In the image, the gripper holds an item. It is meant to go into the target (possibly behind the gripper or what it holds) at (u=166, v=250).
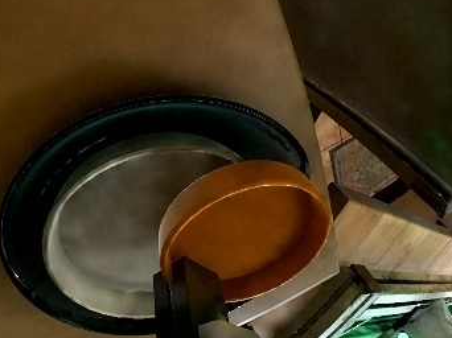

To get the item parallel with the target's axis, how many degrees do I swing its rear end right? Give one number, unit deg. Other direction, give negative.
4
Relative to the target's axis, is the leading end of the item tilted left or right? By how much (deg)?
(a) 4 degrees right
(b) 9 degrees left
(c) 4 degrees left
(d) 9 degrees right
a
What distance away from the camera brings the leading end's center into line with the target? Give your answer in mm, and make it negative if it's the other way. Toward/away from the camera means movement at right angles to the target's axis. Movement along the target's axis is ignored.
9
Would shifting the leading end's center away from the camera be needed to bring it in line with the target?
yes
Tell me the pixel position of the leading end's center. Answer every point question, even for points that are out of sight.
[240, 228]
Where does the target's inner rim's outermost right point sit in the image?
[272, 208]
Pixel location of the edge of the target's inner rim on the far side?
[194, 303]
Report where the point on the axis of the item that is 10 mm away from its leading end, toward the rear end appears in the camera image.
[249, 248]
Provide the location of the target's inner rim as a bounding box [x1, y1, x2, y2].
[49, 151, 272, 313]
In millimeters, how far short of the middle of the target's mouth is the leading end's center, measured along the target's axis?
10 mm
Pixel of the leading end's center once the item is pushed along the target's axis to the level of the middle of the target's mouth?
[230, 209]
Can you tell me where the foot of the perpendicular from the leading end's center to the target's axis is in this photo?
[171, 271]
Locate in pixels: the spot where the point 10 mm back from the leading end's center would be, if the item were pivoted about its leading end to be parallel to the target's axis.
[251, 248]
